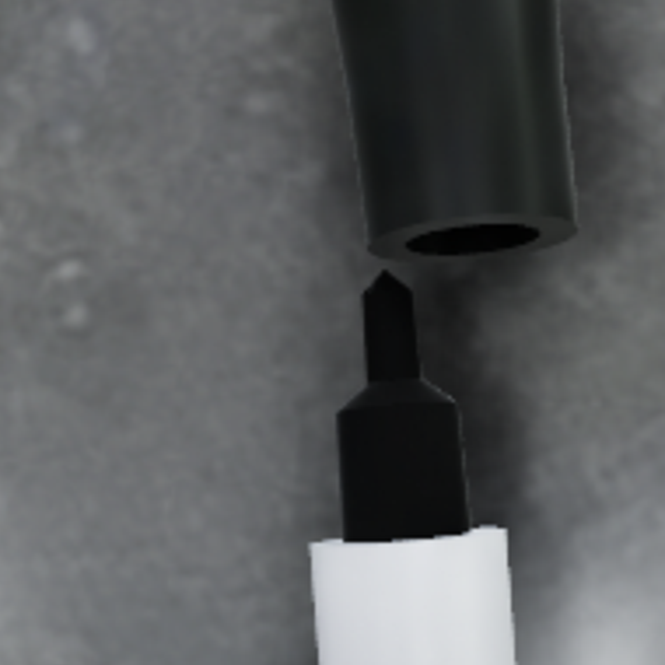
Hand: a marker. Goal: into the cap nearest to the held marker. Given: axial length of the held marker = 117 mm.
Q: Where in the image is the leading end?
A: [384, 268]
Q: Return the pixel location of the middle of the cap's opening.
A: [472, 240]
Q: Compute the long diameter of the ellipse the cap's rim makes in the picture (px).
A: 136 px
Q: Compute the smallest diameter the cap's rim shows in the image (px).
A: 29 px
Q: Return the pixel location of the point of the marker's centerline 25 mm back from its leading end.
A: [411, 588]
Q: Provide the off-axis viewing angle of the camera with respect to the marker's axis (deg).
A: 78.8°
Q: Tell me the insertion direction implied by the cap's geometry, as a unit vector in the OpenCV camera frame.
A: [-0.08, -1.00, 0.01]
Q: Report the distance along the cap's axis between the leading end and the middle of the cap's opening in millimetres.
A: 1.4 mm
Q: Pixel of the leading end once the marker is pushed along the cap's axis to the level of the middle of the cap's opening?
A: [382, 251]
